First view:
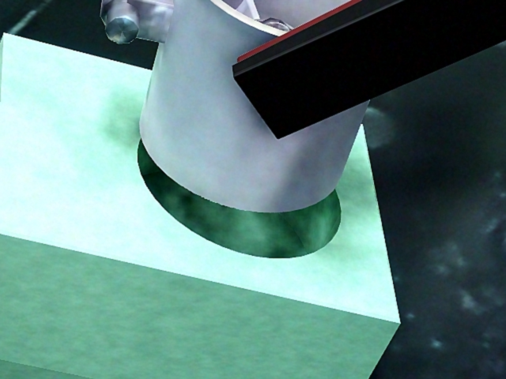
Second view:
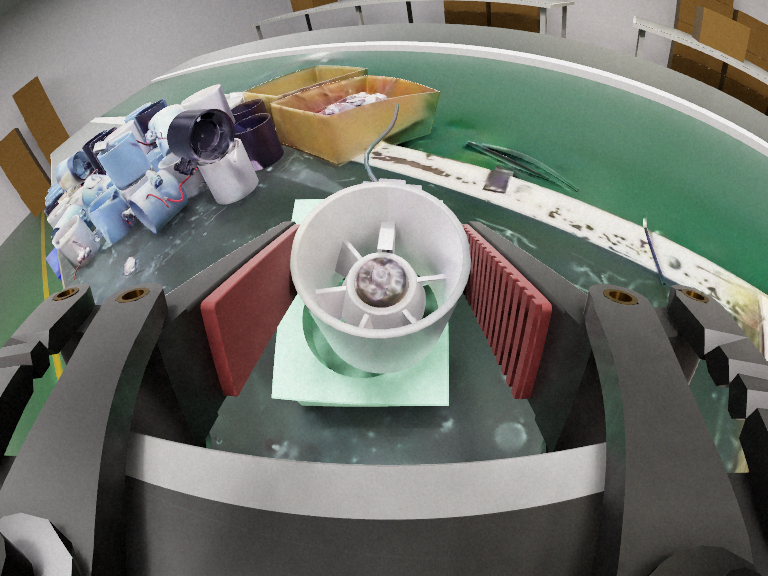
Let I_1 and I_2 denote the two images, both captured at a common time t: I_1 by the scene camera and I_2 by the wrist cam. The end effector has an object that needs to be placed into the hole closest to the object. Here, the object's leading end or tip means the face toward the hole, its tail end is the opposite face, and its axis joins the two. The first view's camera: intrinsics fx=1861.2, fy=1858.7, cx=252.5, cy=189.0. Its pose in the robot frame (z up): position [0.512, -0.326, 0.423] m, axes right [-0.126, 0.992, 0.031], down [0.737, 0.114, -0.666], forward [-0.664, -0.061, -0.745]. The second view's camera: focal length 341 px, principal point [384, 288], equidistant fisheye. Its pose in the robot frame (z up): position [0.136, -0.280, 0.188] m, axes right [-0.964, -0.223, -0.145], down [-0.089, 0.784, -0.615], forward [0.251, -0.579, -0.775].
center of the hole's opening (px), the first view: [240, 181]
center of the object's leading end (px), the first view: [241, 143]
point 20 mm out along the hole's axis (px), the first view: [267, 125]
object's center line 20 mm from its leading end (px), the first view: [260, 85]
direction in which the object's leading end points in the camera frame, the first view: [-0.25, 0.75, 0.61]
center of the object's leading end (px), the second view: [382, 312]
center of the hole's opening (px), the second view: [361, 316]
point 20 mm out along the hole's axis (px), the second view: [358, 305]
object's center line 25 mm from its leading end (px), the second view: [381, 289]
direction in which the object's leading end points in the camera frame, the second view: [0.01, 0.42, 0.91]
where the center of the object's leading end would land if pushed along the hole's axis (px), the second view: [383, 315]
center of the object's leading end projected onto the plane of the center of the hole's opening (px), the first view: [235, 157]
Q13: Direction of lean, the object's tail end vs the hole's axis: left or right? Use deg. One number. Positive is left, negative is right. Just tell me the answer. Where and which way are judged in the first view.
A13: 6
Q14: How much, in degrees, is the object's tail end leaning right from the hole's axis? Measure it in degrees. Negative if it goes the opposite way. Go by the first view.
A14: -6
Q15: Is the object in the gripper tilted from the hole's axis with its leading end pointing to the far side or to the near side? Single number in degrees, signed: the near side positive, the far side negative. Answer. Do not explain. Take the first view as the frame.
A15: -2
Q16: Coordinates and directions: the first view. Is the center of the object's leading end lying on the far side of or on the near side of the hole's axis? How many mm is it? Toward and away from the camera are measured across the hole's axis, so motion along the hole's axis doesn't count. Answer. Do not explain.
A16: 9 mm to the far side
